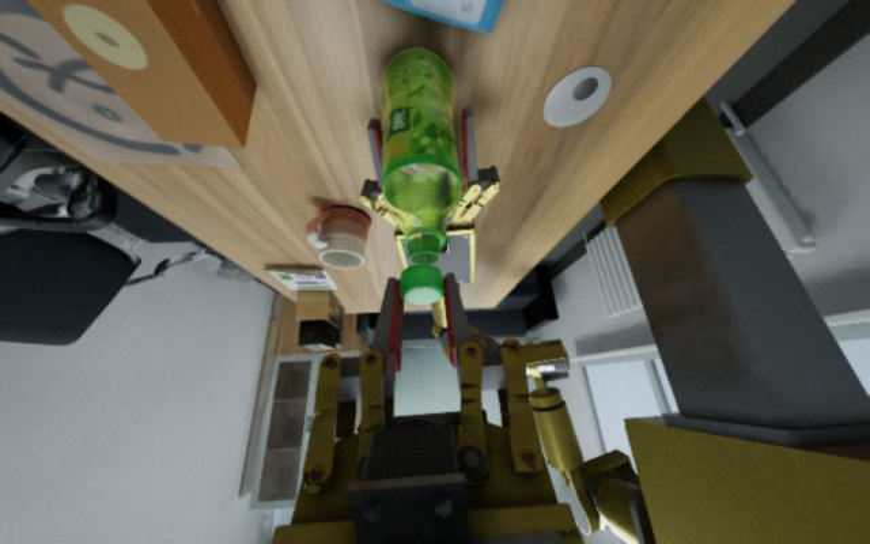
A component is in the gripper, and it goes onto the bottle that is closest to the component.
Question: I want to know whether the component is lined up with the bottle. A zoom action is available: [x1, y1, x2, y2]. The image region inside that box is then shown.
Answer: [360, 200, 500, 340]
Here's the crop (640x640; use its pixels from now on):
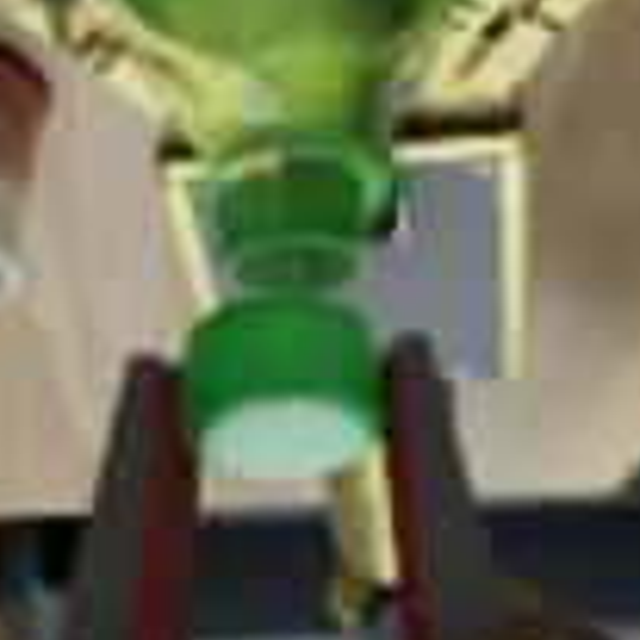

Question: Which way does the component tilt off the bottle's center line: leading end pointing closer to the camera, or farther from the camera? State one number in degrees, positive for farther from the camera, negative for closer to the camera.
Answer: 9

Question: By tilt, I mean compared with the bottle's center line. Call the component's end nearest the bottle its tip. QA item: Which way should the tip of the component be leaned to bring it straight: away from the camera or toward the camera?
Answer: The tip should be leaned 9° toward the camera.

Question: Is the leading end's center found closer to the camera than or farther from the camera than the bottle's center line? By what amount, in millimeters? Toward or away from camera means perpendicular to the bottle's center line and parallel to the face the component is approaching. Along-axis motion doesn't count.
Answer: Can't tell exactly from this view: somewhere between 10.0 mm closer and 0.0 mm. A closer look or another angle would help.

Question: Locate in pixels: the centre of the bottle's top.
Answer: (296, 269)

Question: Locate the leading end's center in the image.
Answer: (279, 341)

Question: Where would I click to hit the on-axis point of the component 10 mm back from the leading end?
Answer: (282, 399)

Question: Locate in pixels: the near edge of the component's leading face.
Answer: (277, 291)

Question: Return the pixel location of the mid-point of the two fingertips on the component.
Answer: (285, 413)

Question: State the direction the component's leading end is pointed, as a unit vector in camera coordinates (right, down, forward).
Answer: [-0.06, -0.86, 0.51]

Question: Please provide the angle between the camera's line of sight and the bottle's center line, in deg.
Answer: 65

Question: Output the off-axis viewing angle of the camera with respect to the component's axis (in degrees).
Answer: 59

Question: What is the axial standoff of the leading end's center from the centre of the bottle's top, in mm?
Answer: 13.4

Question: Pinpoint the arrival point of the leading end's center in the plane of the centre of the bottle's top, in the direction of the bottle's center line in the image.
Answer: (276, 261)
